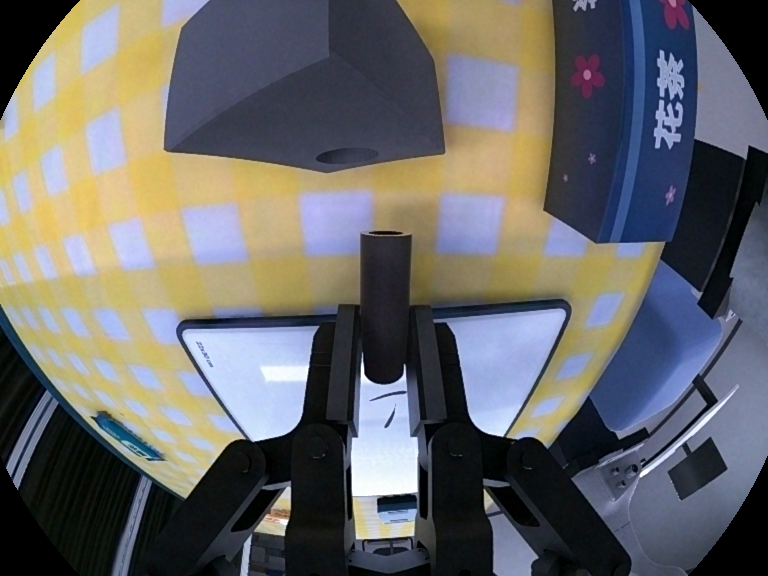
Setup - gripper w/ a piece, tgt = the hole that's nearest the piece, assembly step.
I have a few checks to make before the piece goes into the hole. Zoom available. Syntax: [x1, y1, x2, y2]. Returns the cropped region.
[160, 0, 560, 400]
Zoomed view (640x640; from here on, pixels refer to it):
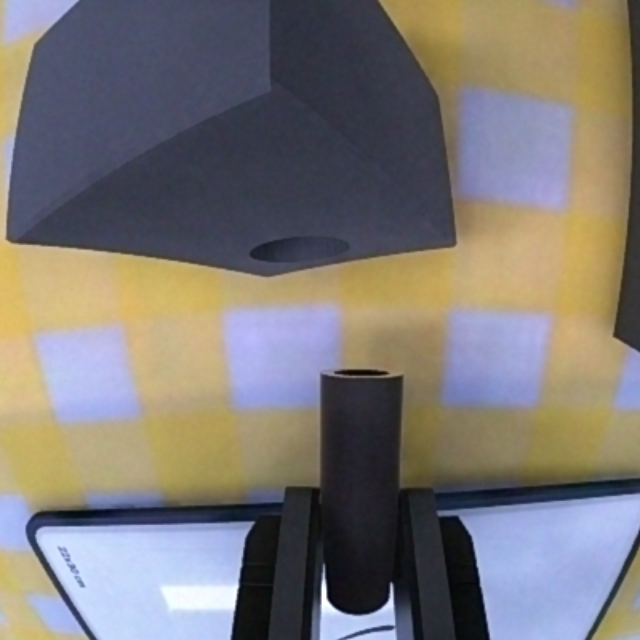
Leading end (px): (361, 370)
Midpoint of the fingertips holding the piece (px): (358, 541)
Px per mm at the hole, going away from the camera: 1.6
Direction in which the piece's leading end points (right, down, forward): [0.01, -0.96, -0.27]
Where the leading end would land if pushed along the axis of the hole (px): (353, 258)
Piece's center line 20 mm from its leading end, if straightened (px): (368, 477)
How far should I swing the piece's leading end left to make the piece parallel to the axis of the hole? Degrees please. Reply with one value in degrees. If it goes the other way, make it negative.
+4
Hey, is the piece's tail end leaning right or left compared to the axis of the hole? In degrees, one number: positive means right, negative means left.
-4
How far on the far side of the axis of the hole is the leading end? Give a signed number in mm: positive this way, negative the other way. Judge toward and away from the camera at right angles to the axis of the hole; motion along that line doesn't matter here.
+9
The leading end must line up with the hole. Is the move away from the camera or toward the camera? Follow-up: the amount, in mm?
Toward, 9 mm
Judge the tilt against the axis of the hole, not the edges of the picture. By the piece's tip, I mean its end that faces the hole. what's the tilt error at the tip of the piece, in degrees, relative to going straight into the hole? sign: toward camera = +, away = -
+4°
